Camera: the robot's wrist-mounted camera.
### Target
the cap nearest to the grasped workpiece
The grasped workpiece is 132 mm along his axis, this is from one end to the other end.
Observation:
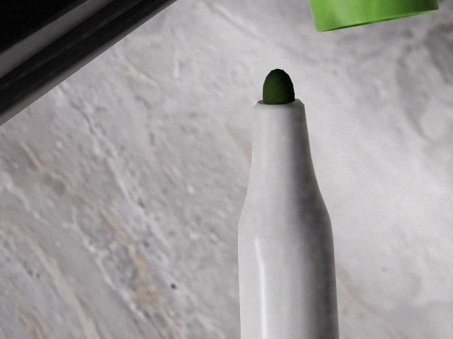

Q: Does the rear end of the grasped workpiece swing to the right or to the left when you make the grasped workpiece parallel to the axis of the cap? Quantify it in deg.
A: 8.2° right
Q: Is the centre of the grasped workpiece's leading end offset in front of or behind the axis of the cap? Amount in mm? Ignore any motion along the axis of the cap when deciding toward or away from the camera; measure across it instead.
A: 8 mm in front
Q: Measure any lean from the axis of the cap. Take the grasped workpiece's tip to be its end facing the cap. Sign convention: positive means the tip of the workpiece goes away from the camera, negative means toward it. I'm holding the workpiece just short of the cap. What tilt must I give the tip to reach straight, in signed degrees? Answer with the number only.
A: 6.5
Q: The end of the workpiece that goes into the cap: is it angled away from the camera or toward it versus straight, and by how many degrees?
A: Toward the camera, 6.5°
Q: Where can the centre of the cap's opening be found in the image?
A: (377, 21)
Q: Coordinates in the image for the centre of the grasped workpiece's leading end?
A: (277, 68)
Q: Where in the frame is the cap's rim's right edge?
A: (432, 11)
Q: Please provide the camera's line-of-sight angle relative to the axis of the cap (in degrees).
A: 88.8
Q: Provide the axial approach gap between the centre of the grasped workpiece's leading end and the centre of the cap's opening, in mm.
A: 2
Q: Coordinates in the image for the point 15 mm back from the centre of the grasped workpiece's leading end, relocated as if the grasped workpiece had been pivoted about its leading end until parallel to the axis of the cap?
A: (311, 250)
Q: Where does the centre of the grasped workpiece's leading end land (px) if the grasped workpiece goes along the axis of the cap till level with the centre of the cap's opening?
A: (271, 38)
